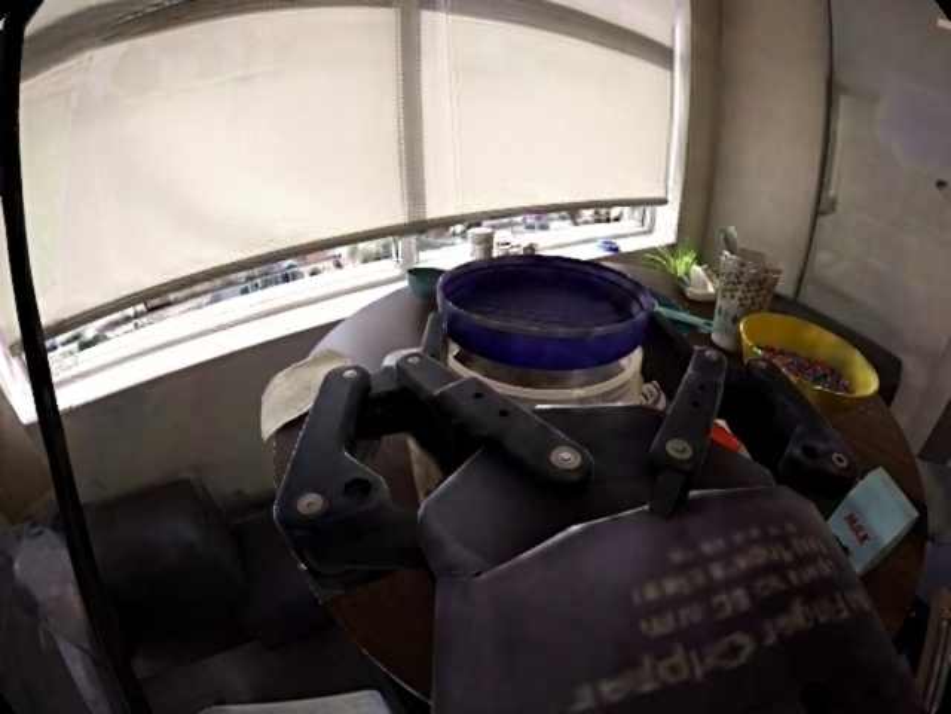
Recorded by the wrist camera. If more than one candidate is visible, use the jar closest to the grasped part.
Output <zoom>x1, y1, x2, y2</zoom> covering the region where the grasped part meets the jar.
<zoom>350, 160, 690, 500</zoom>
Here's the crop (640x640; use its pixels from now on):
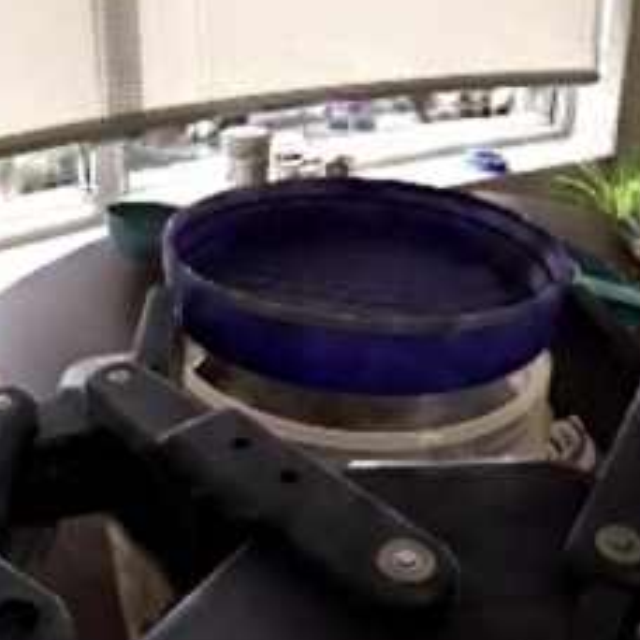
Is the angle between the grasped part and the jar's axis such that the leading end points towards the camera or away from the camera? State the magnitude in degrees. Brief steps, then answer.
Leading end at (362, 296)
10 mm back along its center line: (365, 256)
If it were straight, that would be at (365, 257)
The difference has a component of 0.3 px away from the camera
At about 1.65 px/mm, that's 0.3 / 1.65 = 0.2 mm
Its rear end leans asin(0.2 / 10) = 1° that way, so its leading end points towards the camera
Answer: 1 degree towards
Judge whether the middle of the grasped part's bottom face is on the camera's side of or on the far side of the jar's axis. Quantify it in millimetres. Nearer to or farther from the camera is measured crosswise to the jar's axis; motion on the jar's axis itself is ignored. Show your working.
Leading end at (362, 296), jar at (360, 323)
Gap along the axis ≈ 4.3 mm
Pushed straight on, it lands at (361, 312)
Its miss has a component of 10.2 px away from the camera
Scale that way ≈ 1.93 px/mm
Offset = 10.2 / 1.93 = 5.3 mm
Answer: 5.3 mm to the far side
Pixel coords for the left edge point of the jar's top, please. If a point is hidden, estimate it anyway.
(169, 308)
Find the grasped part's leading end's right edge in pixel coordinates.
(550, 312)
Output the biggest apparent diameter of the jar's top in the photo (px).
387
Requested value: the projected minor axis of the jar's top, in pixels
187
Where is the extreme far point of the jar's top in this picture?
(365, 250)
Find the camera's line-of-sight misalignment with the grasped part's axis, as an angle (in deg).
66
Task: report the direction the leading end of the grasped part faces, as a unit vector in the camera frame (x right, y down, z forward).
[0.01, 0.86, 0.50]
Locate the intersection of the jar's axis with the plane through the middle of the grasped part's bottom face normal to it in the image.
(361, 306)
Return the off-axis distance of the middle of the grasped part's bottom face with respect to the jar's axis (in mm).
5.3
